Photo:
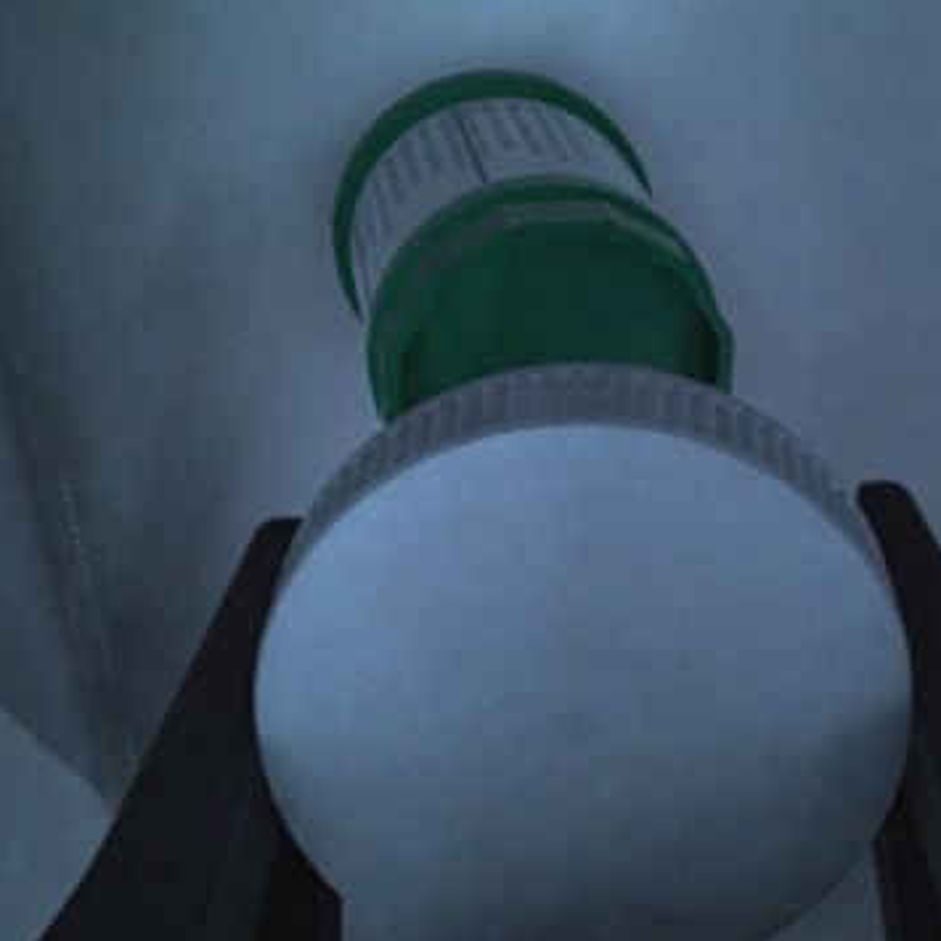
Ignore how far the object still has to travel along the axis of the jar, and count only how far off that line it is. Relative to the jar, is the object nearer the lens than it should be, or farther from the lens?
Nearer
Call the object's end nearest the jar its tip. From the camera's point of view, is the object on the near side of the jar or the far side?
The near side.
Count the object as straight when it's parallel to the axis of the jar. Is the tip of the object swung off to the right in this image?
Yes.
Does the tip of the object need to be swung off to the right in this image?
No.
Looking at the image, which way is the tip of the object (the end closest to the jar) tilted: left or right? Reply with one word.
right
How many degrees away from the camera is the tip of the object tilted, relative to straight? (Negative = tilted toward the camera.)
6.6°
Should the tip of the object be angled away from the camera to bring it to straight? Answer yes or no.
no
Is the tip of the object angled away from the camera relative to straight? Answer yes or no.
yes
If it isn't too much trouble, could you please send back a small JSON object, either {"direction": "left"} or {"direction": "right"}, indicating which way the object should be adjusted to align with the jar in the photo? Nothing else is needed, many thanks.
{"direction": "right"}
